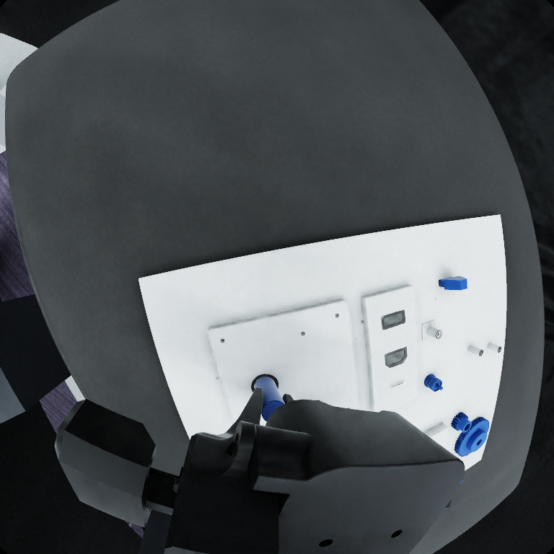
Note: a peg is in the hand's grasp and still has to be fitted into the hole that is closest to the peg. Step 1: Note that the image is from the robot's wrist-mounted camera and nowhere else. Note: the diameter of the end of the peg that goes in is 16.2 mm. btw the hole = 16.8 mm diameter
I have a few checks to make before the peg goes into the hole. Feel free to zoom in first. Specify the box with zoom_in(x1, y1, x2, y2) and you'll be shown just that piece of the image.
zoom_in(200, 350, 300, 450)
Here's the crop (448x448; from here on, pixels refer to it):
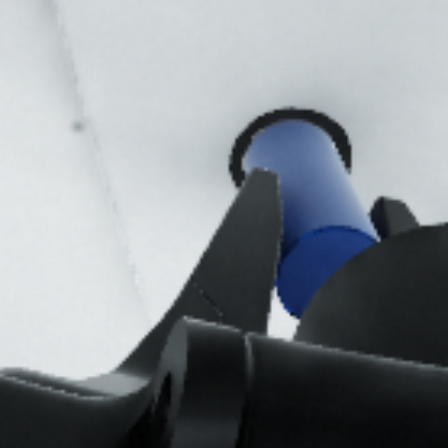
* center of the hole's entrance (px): (290, 162)
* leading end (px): (290, 161)
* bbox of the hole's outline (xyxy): [242, 120, 338, 202]
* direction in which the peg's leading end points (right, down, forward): [-0.16, 0.07, 0.98]
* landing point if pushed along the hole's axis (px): (288, 151)
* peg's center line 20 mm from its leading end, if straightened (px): (301, 217)
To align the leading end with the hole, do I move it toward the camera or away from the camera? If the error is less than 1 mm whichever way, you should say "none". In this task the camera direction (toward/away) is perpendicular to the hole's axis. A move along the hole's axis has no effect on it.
away
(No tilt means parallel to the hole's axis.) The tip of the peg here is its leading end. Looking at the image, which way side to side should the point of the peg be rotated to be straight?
Right
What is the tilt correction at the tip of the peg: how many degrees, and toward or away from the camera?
8° toward the camera
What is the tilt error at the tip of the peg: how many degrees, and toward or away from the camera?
8° away from the camera
